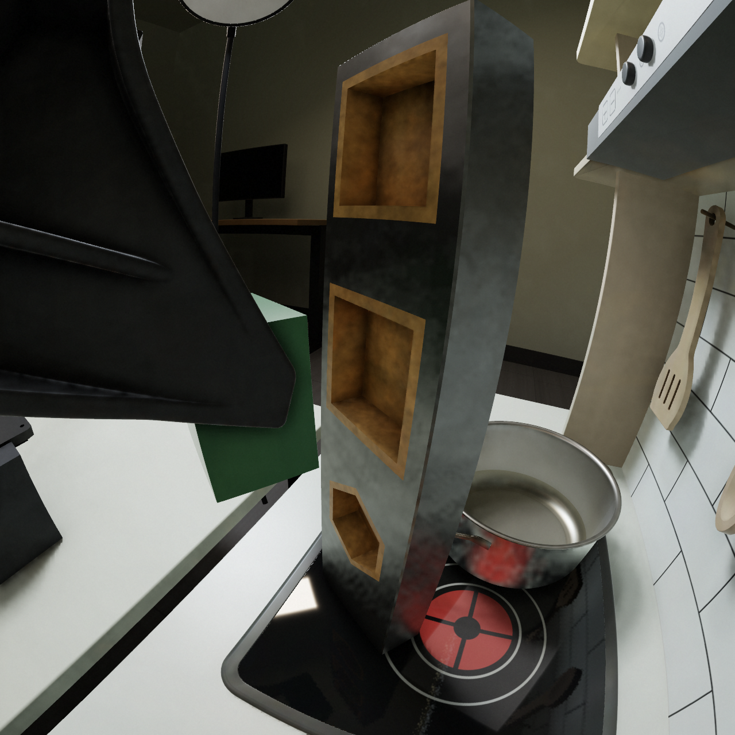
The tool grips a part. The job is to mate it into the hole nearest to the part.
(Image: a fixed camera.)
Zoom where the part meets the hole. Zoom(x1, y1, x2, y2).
zoom(150, 210, 470, 530)
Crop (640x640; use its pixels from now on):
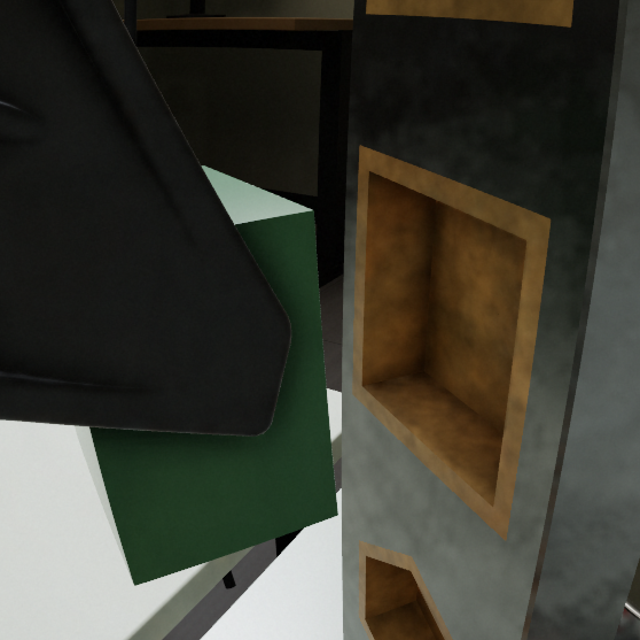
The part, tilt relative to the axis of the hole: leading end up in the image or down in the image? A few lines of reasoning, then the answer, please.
Leading end at (261, 324)
10 mm back along its center line: (189, 342)
If it were straight, that would be at (188, 337)
The difference has a component of 4.7 px down in the image
At about 7.99 px/mm, that's 4.7 / 7.99 = 0.6 mm
Its tail end leans asin(0.6 / 10) = 3° that way, so its leading end points up in the image
=> up
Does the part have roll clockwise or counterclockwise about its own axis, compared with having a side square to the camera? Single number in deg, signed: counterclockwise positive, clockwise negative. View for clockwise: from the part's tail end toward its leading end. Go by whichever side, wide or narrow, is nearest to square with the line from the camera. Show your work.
Across its leading end, its midline runs from (248, 183) to (276, 447)
Square to the camera, that would run from (230, 186) to (296, 461)
So it's rolled about 23° clockwise
=> -23
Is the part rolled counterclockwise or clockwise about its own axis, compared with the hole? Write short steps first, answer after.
Across its leading end, its midline runs from (248, 183) to (276, 447)
Matched to the hole, that would run from (252, 184) to (272, 443)
So it's rolled about 4° counterclockwise
=> counterclockwise
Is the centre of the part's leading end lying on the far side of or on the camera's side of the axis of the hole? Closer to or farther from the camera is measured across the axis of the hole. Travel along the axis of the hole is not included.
camera's side
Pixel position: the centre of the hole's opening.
(427, 328)
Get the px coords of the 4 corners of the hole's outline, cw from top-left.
(369, 170), (526, 240), (493, 507), (361, 385)
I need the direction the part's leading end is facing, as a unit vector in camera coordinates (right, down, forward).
[0.82, -0.22, 0.52]
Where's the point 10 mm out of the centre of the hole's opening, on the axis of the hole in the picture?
(366, 340)
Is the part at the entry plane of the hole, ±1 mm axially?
no
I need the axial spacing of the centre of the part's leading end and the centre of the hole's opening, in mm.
25.2 mm
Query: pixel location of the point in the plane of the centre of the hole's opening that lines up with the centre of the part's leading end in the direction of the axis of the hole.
(425, 295)
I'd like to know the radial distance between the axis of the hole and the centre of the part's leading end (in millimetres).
4.9 mm
